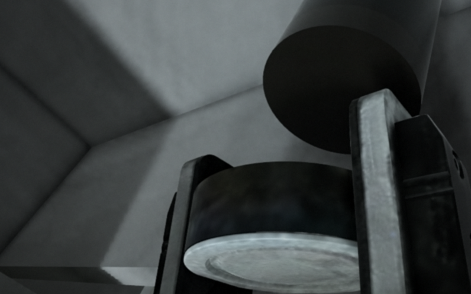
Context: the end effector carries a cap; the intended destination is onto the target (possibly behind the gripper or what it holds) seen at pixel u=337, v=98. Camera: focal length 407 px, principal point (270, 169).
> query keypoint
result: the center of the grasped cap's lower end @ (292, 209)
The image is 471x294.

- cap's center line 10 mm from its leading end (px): (290, 257)
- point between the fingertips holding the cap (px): (296, 140)
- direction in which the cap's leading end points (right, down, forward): [0.06, -0.89, 0.46]
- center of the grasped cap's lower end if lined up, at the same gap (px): (294, 207)
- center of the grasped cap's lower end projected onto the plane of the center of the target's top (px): (334, 101)
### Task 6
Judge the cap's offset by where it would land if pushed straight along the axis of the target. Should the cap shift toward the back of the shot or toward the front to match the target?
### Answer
Toward the front
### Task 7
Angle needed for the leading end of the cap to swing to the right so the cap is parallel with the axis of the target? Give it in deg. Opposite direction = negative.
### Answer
18
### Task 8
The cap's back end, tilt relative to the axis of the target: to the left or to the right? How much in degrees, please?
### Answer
right, 18 deg
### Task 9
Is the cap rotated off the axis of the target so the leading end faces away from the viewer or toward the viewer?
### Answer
toward
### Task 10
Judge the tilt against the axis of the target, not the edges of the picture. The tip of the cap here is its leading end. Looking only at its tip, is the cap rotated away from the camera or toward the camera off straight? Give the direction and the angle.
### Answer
Toward the camera, 9°
